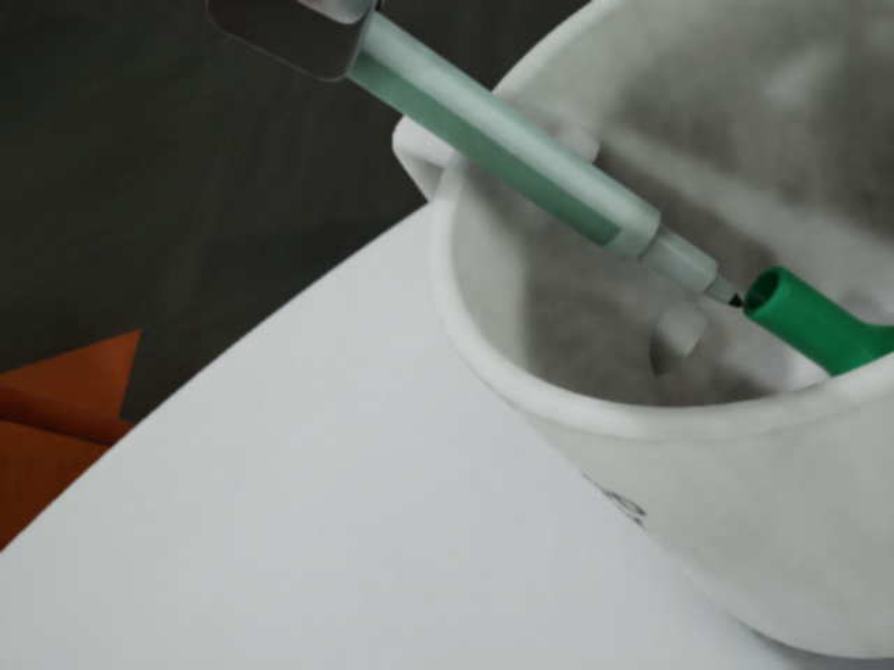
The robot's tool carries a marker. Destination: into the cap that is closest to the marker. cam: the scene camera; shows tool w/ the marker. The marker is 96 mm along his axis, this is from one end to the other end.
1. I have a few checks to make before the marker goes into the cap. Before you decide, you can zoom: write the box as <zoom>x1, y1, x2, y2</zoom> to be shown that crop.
<zoom>590, 170, 830, 410</zoom>
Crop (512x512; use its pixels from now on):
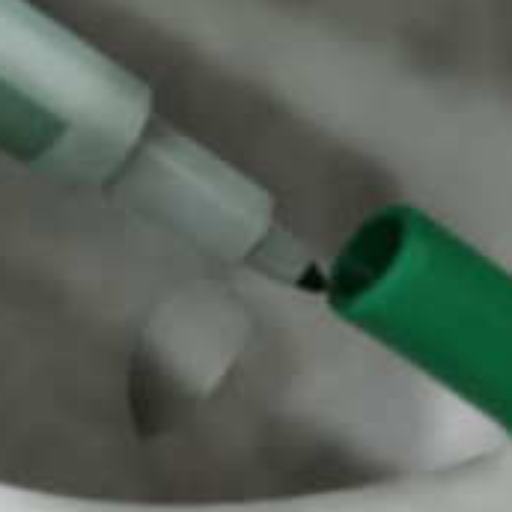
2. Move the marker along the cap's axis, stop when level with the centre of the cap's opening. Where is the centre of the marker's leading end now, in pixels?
(348, 304)
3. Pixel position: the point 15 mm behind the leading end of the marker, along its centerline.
(174, 186)
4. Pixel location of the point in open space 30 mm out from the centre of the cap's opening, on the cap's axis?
(65, 47)
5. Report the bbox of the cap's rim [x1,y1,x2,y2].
[337, 217, 402, 297]
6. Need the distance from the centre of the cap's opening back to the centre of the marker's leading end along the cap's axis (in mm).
2
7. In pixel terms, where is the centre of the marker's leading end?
(325, 289)
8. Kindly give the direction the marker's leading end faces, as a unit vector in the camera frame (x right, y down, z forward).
[0.82, 0.51, 0.27]
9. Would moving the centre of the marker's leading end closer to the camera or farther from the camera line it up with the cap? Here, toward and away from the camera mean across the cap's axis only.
farther
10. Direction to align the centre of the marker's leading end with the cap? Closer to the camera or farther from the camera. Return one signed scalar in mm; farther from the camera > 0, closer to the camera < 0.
2
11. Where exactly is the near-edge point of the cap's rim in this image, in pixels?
(387, 269)
